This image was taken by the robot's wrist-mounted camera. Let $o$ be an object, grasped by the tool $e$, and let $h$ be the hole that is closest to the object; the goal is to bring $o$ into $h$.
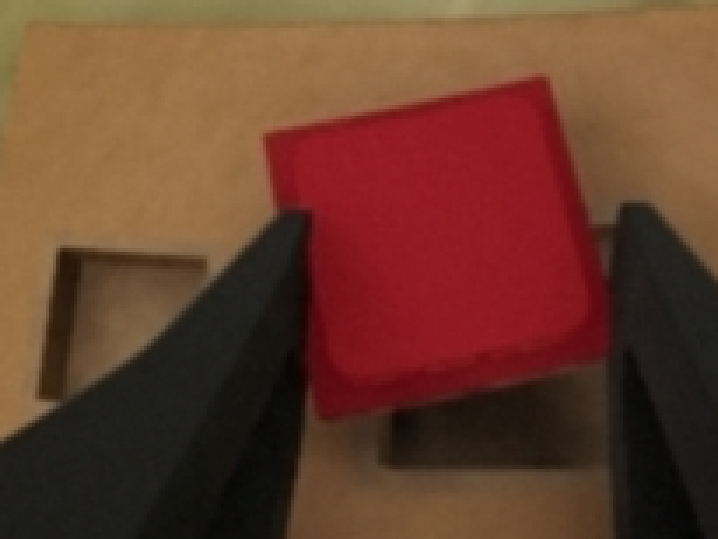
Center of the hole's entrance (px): (509, 346)
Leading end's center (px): (438, 259)
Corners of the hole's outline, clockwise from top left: (388, 229), (632, 222), (641, 465), (377, 466)
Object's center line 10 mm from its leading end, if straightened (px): (425, 236)
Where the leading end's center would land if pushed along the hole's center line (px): (465, 305)
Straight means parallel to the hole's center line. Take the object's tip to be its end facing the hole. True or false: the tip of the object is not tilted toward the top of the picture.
False
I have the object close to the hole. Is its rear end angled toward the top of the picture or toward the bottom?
Bottom
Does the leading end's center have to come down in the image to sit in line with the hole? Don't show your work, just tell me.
Yes
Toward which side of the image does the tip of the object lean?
Left
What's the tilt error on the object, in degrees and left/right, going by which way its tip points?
7° left
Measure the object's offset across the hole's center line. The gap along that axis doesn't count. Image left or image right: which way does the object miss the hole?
Image left
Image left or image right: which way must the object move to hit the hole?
Image right
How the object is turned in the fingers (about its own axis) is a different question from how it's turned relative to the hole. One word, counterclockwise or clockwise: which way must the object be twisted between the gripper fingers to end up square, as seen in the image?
clockwise
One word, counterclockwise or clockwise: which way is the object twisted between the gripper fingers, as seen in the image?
counterclockwise
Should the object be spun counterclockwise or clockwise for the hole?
Clockwise
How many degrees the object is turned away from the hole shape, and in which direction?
14° counterclockwise
